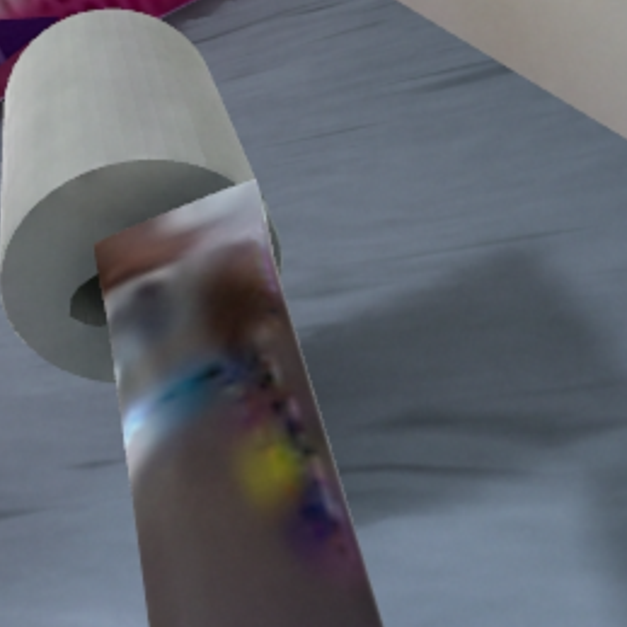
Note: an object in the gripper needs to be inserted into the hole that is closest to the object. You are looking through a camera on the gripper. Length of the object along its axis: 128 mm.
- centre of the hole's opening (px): (144, 283)
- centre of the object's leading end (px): (173, 211)
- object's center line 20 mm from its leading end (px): (200, 342)
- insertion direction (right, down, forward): [-0.17, -0.62, 0.76]
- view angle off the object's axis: 47 degrees
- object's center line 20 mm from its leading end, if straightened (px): (200, 313)
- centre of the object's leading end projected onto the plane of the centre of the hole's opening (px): (170, 199)
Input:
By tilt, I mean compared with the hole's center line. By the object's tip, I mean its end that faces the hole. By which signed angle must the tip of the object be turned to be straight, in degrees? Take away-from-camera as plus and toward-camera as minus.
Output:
+14°
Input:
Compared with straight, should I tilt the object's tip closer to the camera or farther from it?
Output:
Farther from the camera.
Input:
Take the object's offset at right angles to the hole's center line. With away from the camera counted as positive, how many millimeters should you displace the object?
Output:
12.4 mm
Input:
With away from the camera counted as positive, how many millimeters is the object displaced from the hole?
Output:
-12.4 mm
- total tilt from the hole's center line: 14 degrees
